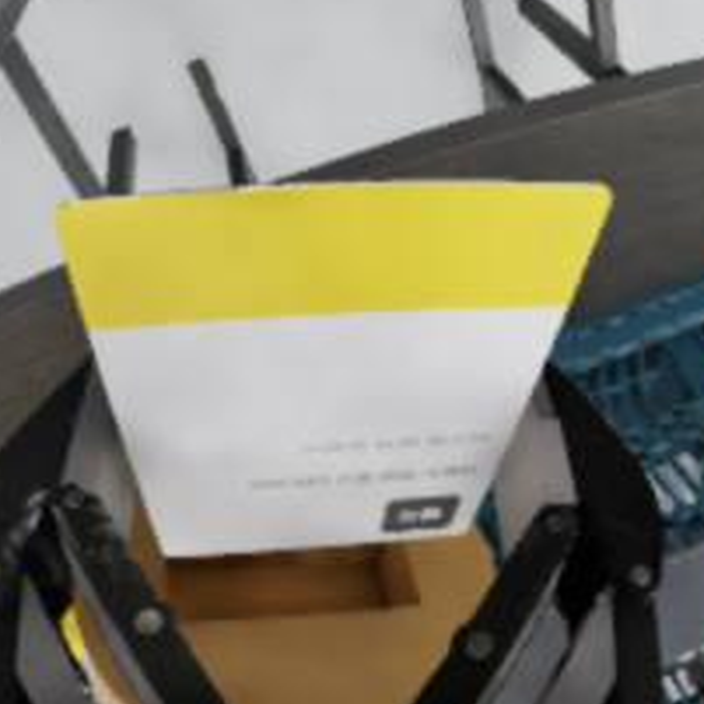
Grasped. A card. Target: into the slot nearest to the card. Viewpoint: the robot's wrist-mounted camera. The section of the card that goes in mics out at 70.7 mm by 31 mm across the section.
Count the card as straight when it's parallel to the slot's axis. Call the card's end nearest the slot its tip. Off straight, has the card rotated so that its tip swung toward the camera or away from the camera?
Away from the camera
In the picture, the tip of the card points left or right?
right
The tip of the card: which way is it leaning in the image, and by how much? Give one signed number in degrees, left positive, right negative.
-5°
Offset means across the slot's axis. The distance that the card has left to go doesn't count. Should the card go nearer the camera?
No
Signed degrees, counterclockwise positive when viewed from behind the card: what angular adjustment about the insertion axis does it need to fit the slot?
+3
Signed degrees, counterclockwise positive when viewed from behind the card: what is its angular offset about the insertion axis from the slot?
-3
